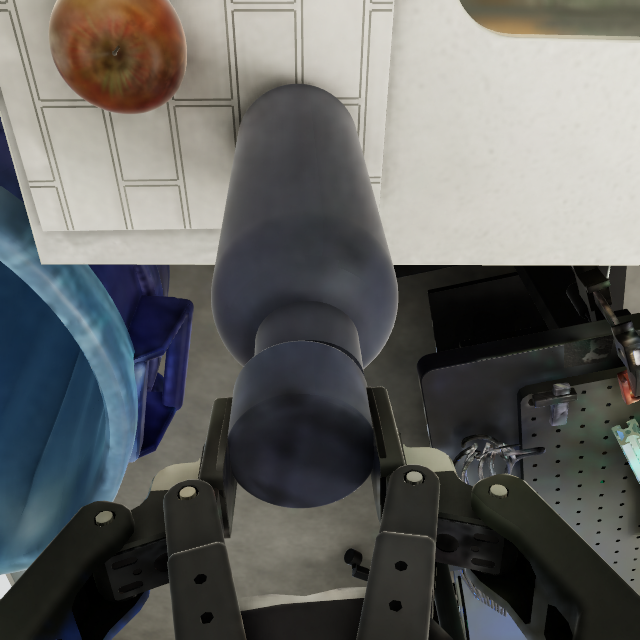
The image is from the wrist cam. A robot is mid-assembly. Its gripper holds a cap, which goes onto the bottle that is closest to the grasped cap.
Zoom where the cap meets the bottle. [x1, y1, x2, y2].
[170, 260, 420, 510]
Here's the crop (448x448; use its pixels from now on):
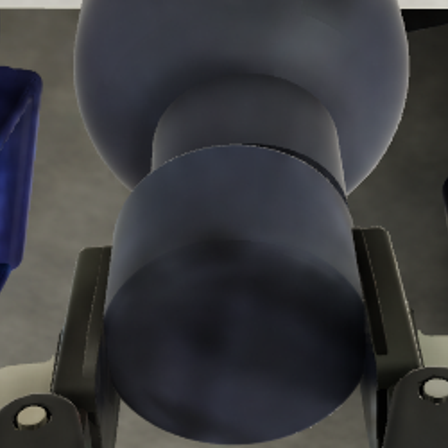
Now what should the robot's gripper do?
Swing the cap's back end 6 degrees to the far side, pivoting on its leading end. Shift the cap 2.8 mm right and 0.9 mm to the far side. Then push it straight on.
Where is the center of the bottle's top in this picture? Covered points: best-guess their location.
(249,222)
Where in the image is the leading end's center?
(234,243)
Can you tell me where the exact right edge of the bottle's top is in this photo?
(350,218)
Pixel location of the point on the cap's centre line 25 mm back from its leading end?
(236,341)
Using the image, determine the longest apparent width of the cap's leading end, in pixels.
240 px
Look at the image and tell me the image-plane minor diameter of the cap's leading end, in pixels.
192 px
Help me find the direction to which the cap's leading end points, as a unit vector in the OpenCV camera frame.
[-0.04, -0.50, 0.86]
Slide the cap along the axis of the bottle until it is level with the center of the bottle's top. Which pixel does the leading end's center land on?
(233,219)
